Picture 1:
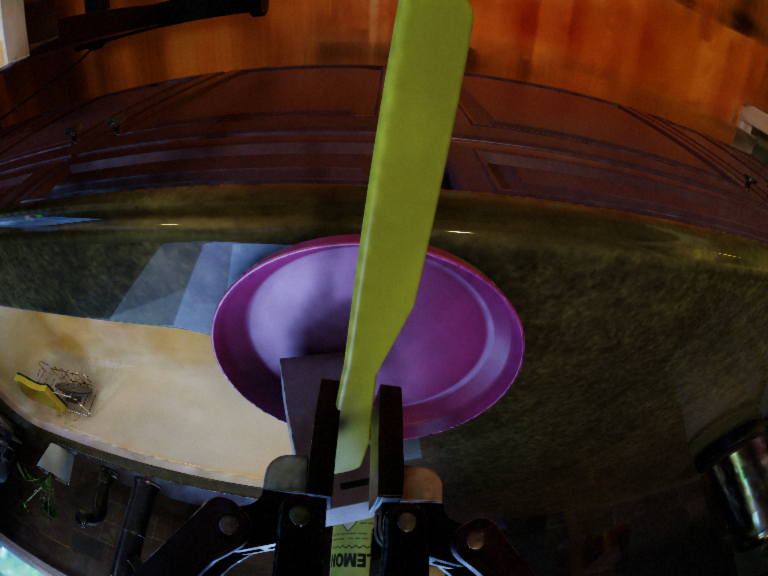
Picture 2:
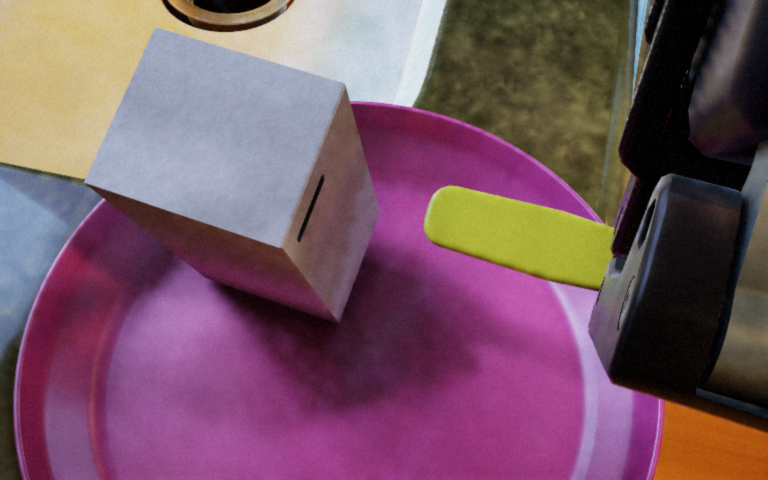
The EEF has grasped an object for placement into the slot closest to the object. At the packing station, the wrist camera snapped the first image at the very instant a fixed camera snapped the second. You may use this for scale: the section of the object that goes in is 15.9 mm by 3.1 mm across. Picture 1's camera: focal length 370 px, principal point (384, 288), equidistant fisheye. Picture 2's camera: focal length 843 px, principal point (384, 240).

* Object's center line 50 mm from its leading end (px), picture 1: (353, 421)
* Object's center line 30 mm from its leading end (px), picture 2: (557, 247)

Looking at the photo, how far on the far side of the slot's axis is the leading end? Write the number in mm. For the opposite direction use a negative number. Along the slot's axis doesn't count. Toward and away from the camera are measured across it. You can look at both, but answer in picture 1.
-3.5

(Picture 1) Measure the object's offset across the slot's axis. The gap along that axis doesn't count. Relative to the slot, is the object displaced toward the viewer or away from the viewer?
Toward the viewer
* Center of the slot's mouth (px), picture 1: (356, 483)
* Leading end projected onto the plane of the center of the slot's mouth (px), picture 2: (323, 177)
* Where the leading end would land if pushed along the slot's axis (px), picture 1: (340, 485)
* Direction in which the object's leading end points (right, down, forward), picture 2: [-0.95, -0.28, 0.16]
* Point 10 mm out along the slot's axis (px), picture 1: (358, 477)

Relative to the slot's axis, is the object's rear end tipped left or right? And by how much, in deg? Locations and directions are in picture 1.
Left, 1.0°
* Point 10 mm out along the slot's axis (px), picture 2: (352, 221)
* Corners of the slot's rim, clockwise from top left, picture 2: (322, 172), (325, 178), (299, 243), (296, 239)

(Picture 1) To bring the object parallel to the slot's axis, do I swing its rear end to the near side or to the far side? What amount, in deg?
Far side, 1.5°
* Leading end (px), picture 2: (427, 210)

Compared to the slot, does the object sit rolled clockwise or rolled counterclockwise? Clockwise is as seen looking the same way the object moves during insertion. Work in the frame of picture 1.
Counterclockwise
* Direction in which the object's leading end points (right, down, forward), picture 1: [-0.15, 0.73, 0.67]
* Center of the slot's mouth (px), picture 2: (311, 208)
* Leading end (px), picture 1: (344, 469)
